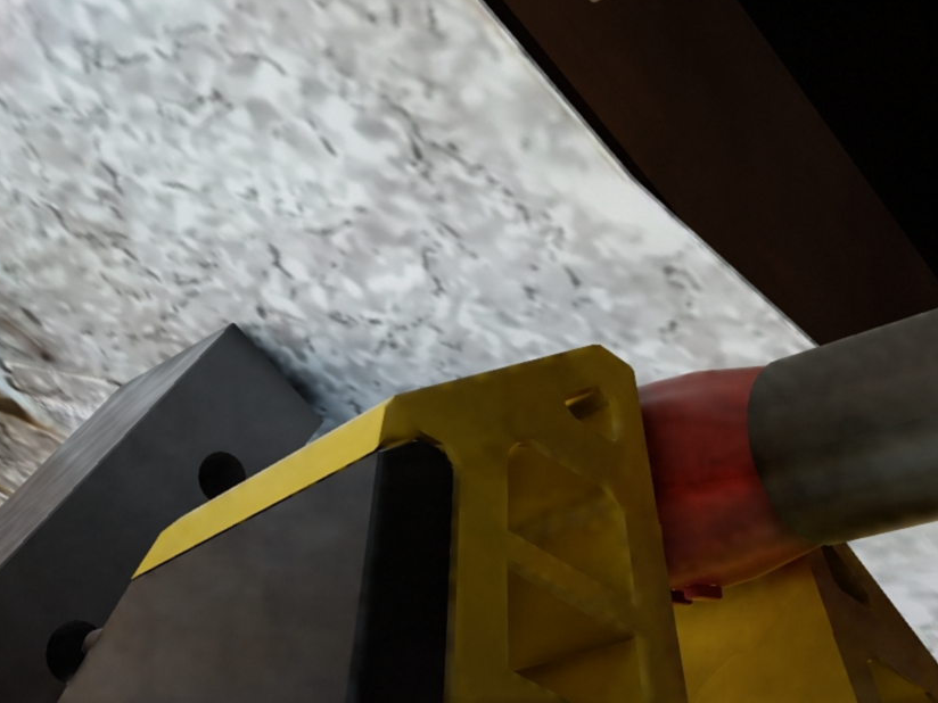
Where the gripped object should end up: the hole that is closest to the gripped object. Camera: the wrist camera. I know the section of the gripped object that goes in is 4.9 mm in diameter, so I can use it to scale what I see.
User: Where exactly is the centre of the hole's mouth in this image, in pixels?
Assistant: [76, 652]

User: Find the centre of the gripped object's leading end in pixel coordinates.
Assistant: [81, 649]

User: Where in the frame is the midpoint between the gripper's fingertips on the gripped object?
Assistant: [647, 424]

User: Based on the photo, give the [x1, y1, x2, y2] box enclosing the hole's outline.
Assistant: [46, 620, 105, 684]

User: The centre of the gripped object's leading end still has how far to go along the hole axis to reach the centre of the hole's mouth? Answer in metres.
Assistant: 0.0023 m

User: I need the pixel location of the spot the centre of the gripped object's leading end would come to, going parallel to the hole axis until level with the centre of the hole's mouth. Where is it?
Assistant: [75, 651]

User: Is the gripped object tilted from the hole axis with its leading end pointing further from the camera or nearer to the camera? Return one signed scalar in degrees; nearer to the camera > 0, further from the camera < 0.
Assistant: -2.4

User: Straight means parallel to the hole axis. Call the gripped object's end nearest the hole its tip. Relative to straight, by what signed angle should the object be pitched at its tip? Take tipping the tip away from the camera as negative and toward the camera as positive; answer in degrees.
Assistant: +2.4°
